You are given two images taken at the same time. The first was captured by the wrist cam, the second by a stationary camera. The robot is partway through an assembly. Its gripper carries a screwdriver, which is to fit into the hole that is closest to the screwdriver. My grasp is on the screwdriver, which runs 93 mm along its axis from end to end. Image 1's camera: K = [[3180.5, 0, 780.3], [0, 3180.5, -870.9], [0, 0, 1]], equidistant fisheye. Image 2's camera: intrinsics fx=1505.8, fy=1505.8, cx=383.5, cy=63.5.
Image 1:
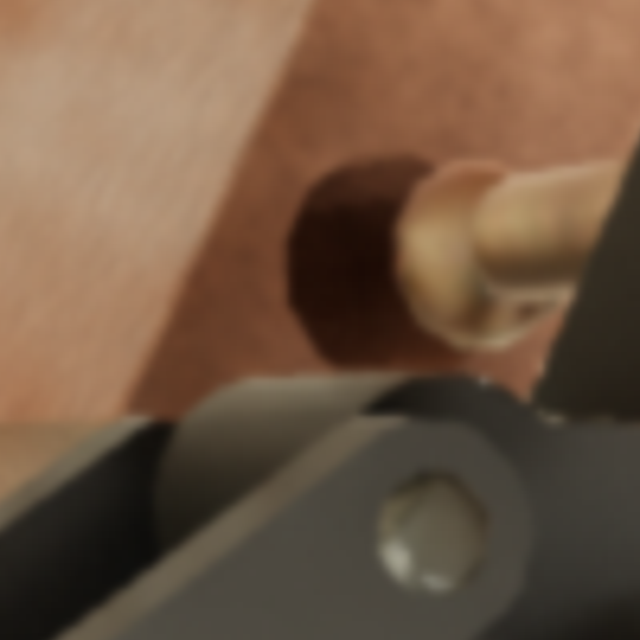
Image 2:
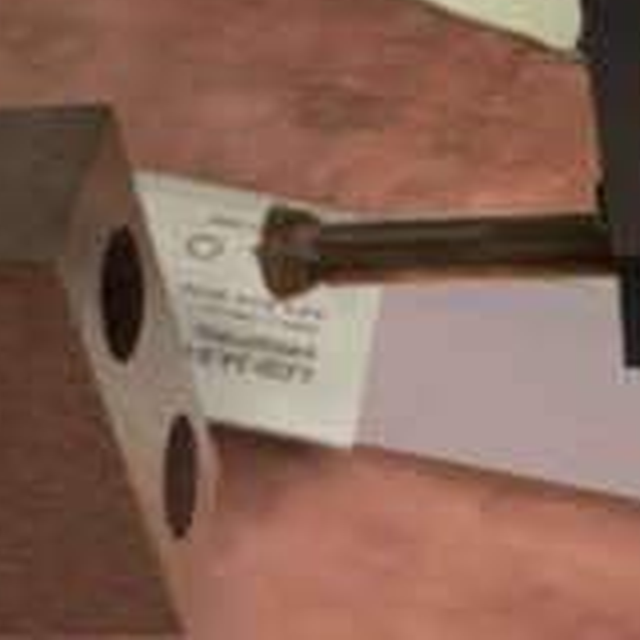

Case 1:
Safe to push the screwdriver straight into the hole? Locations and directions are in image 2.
Not yet. Move the screwdriver 3 mm toward the bottom of the picture. Then slide it straight in.
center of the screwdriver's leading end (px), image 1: [466, 255]
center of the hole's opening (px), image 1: [393, 271]
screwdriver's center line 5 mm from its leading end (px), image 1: [526, 248]
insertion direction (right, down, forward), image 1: [-0.58, 0.36, 0.73]
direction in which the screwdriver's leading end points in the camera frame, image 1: [-0.58, 0.35, 0.73]
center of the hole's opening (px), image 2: [123, 294]
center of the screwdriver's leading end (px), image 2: [267, 252]
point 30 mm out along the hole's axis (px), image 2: [484, 283]
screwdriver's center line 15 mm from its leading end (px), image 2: [448, 245]
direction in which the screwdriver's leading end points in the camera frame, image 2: [-0.99, 0.06, 0.16]
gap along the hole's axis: 12 mm
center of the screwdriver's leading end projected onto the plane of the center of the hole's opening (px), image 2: [125, 257]
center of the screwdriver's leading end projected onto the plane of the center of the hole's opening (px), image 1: [334, 274]

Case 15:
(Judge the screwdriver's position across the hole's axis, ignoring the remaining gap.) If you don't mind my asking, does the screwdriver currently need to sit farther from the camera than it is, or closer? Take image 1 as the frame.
farther

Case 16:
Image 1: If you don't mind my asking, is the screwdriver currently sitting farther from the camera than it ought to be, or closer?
closer
